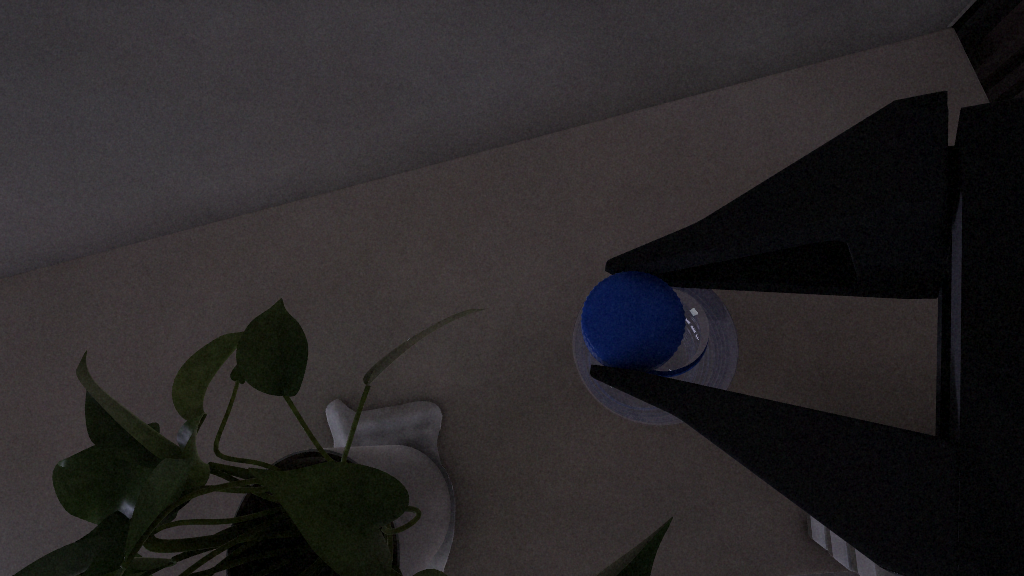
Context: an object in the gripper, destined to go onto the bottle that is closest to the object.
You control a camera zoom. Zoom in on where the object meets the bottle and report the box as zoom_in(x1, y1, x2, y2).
zoom_in(470, 200, 760, 490)
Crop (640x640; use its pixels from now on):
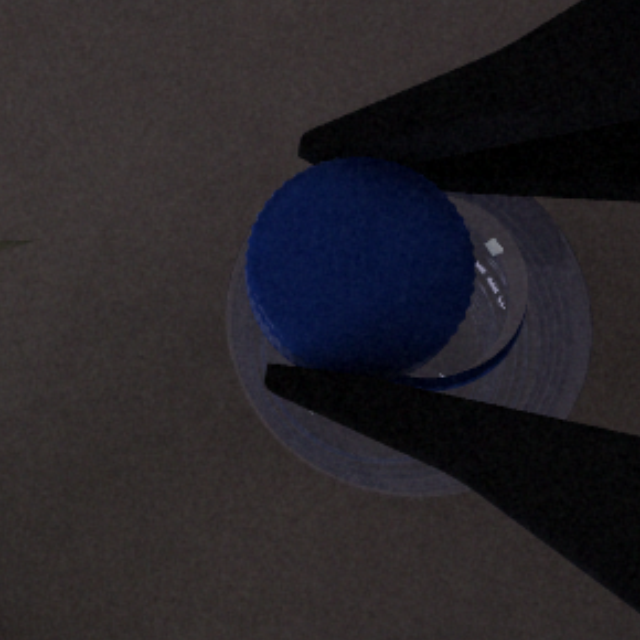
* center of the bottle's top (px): [430, 282]
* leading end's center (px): [353, 276]
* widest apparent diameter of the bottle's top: 193 px
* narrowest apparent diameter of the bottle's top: 178 px
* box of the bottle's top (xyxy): [337, 194, 526, 374]
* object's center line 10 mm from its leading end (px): [357, 265]
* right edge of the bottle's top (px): [528, 280]
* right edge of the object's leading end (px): [466, 273]
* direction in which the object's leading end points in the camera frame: [0.21, 0.22, 0.95]
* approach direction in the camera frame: [0.22, 0.21, 0.95]
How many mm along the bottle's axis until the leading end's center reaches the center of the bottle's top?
Hard to tell when looking along the axis: about 0 to 15 mm. A look from the side would settle it.
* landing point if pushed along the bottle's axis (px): [352, 280]
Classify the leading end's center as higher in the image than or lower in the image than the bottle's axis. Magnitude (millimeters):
higher, 0.6 mm
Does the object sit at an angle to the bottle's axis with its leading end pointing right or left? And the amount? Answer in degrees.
left, 1 degree
